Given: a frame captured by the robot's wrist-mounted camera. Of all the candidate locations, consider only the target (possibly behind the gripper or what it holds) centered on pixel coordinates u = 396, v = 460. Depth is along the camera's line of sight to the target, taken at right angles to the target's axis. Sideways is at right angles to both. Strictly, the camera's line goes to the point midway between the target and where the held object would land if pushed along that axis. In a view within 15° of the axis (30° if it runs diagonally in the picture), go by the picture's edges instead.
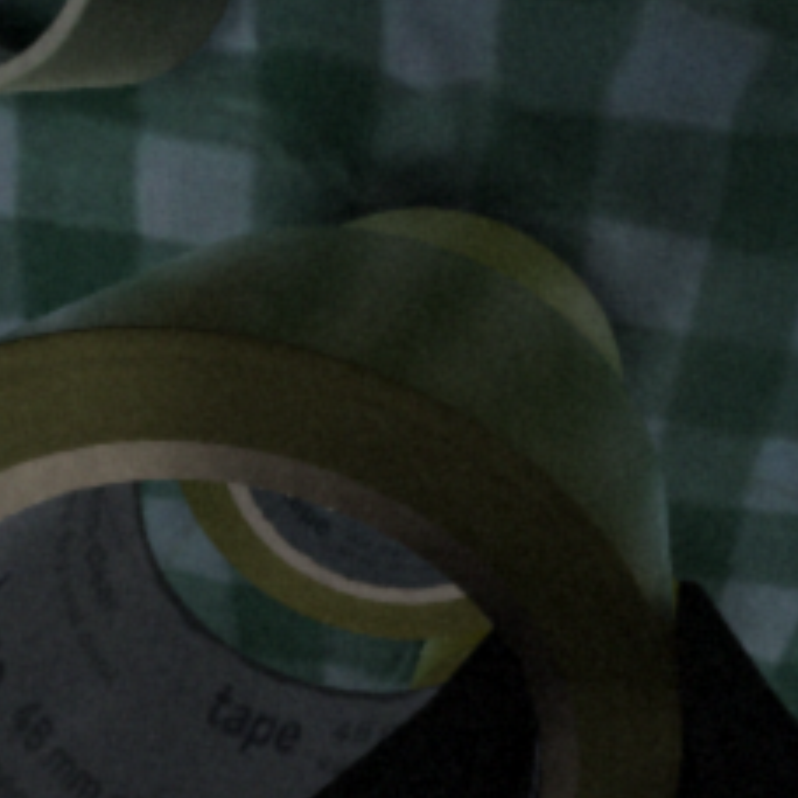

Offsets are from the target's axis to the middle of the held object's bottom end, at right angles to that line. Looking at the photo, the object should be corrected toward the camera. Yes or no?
No
